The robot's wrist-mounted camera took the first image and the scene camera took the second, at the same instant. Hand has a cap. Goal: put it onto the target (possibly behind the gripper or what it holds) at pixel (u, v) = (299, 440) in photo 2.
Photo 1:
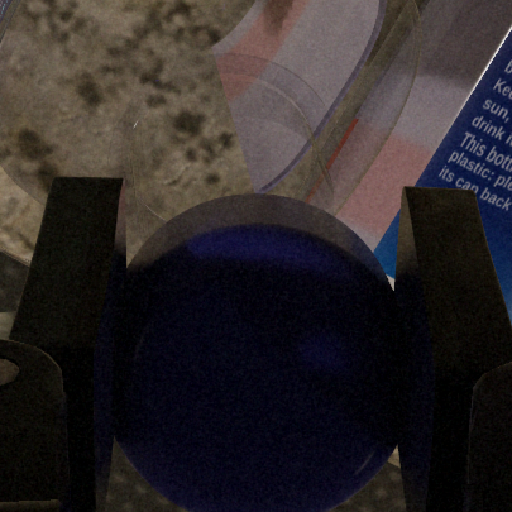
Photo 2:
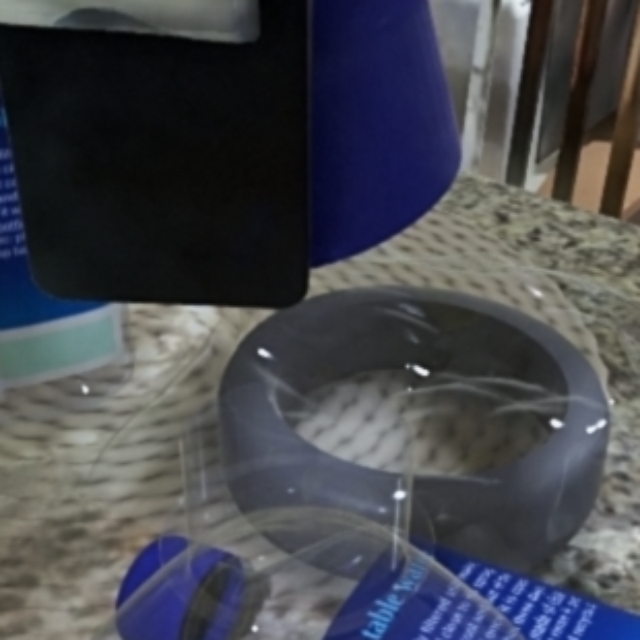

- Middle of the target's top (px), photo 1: (235, 209)
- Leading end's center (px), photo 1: (254, 335)
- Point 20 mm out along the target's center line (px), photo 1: (255, 282)
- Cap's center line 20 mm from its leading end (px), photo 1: (257, 389)
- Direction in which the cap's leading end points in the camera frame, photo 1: [0.04, -0.16, 0.99]
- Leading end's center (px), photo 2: (299, 180)
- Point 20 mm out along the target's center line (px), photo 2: (298, 281)
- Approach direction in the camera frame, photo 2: [-0.11, 0.80, 0.58]
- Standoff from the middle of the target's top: 31.5 mm
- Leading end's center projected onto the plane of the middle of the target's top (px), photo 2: (300, 448)
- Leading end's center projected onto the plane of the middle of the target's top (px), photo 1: (223, 210)
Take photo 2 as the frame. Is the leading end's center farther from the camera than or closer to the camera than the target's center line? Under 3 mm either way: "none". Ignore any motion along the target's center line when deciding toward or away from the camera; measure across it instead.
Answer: none
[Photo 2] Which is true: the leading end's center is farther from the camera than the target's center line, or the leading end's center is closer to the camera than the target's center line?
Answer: Closer
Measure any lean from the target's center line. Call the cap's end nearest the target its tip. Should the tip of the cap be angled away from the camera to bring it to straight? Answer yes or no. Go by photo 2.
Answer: no
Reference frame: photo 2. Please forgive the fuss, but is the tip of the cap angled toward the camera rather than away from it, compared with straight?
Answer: No
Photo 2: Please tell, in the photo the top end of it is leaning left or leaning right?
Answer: left
